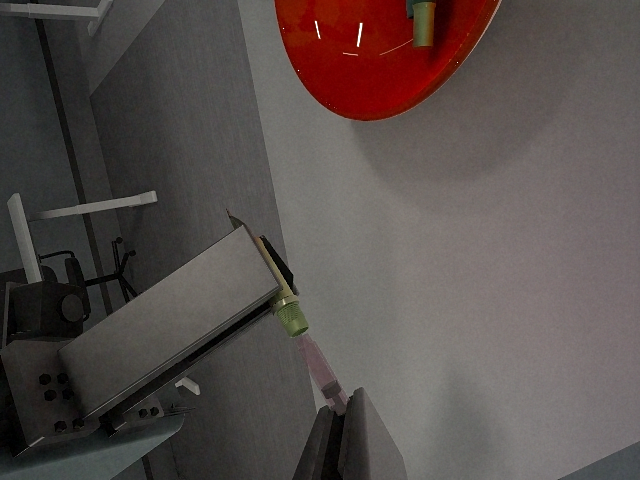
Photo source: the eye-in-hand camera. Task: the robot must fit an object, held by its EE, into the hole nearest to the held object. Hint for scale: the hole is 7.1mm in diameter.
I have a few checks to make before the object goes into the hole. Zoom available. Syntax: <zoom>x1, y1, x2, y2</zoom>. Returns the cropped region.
<zoom>250, 290, 380, 420</zoom>
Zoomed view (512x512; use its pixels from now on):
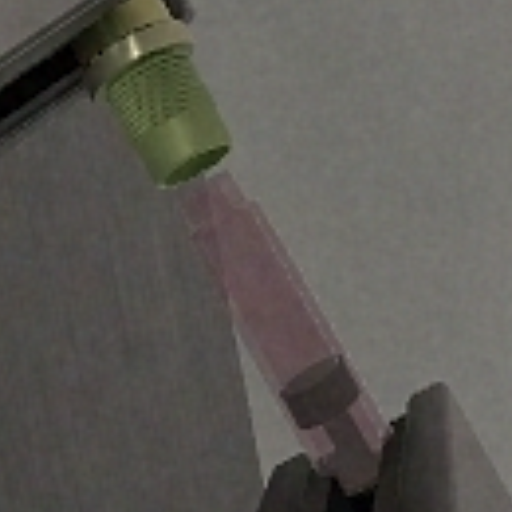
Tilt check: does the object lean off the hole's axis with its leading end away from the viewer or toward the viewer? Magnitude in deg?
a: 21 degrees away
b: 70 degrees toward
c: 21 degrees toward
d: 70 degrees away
c
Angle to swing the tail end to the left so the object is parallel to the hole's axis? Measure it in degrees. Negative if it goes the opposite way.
0
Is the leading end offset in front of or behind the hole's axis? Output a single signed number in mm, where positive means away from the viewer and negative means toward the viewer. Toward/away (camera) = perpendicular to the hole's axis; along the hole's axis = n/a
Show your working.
Leading end at (203,185), hole at (196,166)
Gap along the axis ≈ 3.1 mm
Pushed straight in, it lands at (187,156)
Its miss has a component of 13.3 px toward the viewer
Scale that way ≈ 2.46 px/mm
Offset = 13.3 / 2.46 = 5.4 mm
Final answer: -5.4
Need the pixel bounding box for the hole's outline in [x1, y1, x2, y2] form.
[162, 145, 230, 186]
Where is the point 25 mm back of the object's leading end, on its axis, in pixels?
(340,427)
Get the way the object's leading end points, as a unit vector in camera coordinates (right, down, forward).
[-0.50, -0.87, 0.01]
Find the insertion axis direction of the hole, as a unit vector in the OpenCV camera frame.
[-0.50, -0.79, 0.36]
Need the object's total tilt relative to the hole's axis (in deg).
21 degrees
